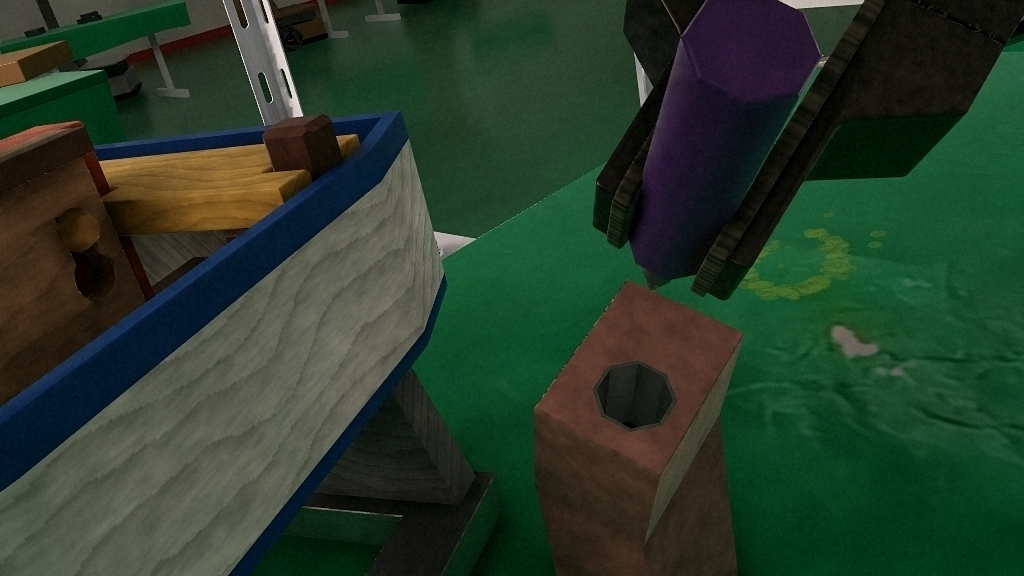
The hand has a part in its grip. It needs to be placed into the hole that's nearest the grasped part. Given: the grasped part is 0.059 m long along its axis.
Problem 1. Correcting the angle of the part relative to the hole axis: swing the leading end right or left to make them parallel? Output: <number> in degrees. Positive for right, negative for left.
5
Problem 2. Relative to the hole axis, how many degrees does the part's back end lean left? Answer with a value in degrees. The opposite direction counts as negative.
-5
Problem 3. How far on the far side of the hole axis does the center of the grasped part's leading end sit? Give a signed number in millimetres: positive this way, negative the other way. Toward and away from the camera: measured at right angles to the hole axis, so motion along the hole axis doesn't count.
-0.4
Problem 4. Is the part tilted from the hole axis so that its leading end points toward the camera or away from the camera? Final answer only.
away
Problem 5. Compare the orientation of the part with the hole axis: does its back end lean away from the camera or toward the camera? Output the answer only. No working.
toward
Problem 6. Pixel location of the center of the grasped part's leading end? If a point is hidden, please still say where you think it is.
(652, 285)
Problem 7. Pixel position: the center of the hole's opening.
(634, 395)
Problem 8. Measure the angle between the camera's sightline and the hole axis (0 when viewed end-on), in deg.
32°
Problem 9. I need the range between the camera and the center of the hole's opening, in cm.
15.4 cm
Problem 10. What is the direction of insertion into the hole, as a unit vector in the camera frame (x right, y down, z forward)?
[0.03, 0.63, 0.78]
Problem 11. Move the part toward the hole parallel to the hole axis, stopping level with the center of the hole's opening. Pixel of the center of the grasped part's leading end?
(634, 397)
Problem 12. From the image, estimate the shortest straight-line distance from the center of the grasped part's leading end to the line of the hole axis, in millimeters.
0.4 mm
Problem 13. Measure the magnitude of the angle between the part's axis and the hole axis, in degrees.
19°
